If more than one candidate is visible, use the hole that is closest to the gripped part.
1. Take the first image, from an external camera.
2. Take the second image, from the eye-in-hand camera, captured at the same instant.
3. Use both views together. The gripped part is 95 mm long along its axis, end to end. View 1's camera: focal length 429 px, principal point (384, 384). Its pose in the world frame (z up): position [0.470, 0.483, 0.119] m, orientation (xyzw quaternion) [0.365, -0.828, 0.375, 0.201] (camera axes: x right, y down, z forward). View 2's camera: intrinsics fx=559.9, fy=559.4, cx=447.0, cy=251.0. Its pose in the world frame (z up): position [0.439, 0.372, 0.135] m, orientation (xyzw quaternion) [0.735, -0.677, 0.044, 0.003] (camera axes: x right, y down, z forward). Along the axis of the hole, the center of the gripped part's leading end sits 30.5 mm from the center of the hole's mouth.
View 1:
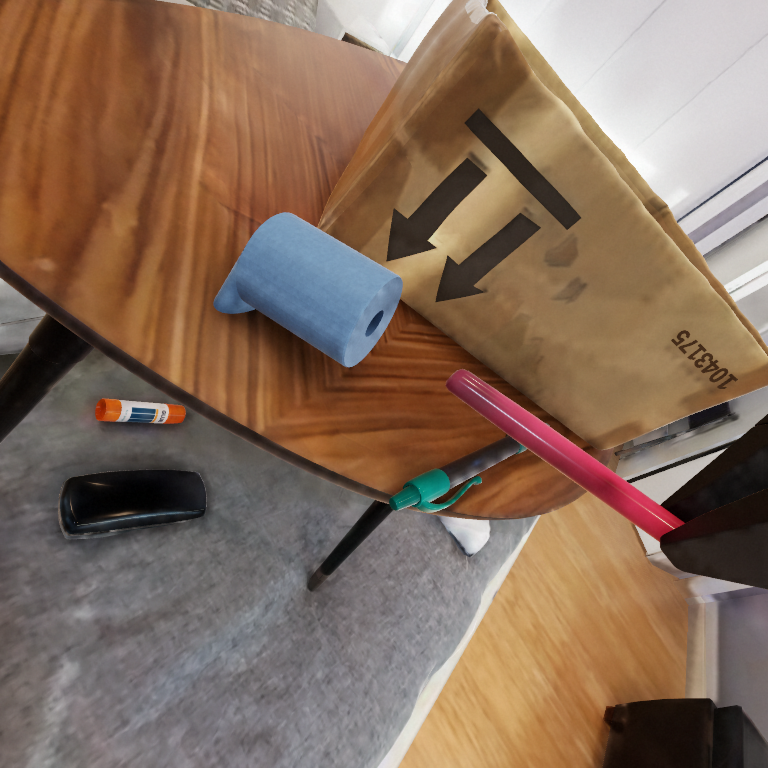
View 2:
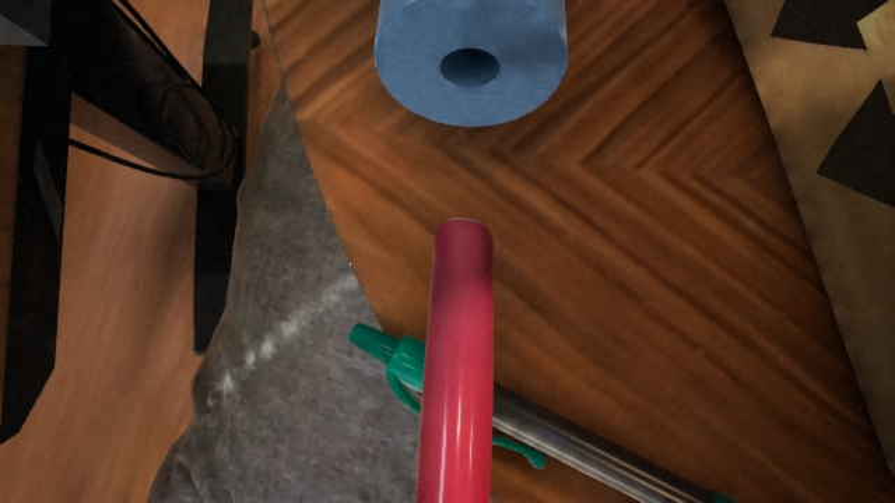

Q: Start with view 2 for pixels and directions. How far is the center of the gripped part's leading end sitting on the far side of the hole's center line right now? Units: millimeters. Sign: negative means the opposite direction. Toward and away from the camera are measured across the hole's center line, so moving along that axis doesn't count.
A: 2.3

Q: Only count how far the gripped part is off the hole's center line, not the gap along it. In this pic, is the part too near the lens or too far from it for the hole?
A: Too far

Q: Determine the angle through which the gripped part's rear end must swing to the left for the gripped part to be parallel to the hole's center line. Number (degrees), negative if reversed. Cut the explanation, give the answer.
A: 0

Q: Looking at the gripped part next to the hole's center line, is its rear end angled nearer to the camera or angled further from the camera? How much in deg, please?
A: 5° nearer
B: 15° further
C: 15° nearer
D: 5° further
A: D

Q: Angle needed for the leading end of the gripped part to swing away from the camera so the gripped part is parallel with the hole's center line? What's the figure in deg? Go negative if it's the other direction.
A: 5
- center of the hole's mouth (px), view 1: (374, 323)
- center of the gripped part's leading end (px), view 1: (449, 375)
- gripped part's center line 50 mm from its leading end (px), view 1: (581, 469)
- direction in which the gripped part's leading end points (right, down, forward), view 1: [-0.80, -0.59, 0.12]
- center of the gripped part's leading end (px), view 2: (464, 221)
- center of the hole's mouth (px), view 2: (469, 68)
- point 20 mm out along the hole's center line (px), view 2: (465, 159)
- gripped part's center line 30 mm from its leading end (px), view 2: (455, 410)
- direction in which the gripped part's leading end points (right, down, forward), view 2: [0.05, -0.94, 0.34]
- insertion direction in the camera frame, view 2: [0.05, -0.91, 0.42]
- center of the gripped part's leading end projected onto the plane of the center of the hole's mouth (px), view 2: (470, 76)
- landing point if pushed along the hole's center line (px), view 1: (373, 328)

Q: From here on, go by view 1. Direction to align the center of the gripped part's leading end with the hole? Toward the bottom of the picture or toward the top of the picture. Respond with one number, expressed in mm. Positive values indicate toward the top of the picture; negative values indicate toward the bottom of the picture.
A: 1.7

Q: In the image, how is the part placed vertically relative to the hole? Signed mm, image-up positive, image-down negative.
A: -1.7 mm
